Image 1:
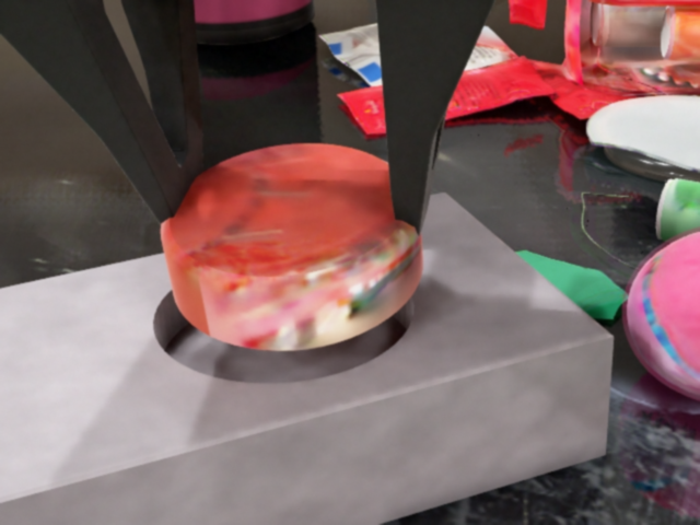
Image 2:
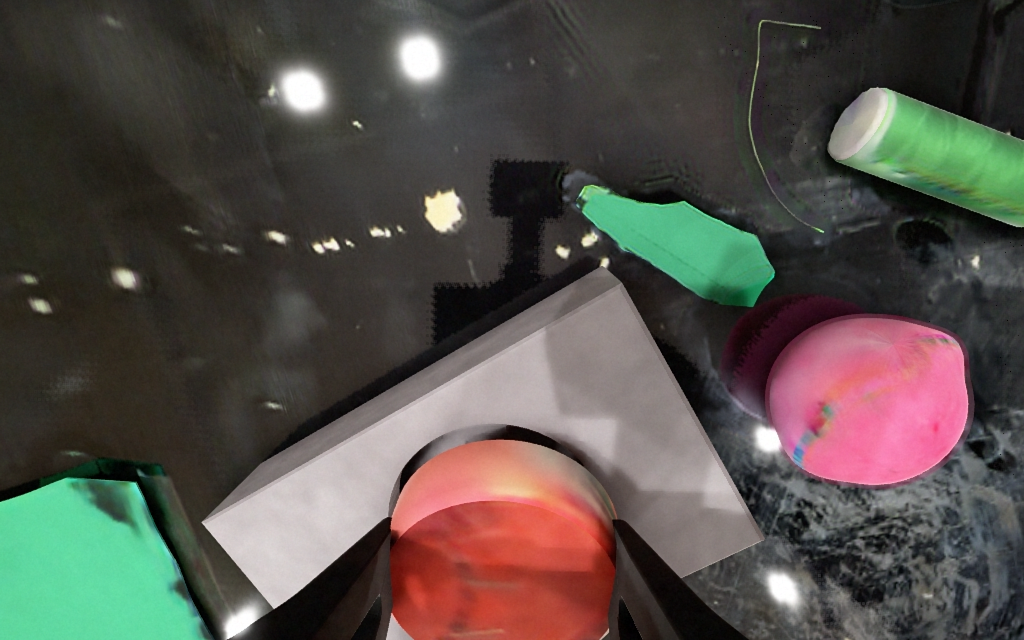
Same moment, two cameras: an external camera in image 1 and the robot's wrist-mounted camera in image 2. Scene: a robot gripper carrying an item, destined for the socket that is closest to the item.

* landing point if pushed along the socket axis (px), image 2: (506,511)
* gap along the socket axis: 6.2 mm
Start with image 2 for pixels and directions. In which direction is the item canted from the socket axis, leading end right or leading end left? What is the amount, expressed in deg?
1° right
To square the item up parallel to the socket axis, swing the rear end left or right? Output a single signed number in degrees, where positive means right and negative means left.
1
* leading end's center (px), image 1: (298,276)
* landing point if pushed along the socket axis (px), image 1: (300,302)
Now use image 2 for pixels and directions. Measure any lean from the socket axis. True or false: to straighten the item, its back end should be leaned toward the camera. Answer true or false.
true
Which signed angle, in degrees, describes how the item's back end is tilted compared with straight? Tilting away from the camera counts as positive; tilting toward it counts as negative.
+8°
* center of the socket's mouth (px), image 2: (495,523)
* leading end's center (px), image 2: (505,527)
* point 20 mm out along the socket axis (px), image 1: (277,224)
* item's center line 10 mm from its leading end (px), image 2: (502,561)
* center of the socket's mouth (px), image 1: (283,310)
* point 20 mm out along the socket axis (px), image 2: (489,583)
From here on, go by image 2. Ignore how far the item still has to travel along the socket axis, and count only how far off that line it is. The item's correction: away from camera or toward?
Away from the camera.
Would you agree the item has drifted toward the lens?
Yes
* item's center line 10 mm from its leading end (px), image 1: (293,237)
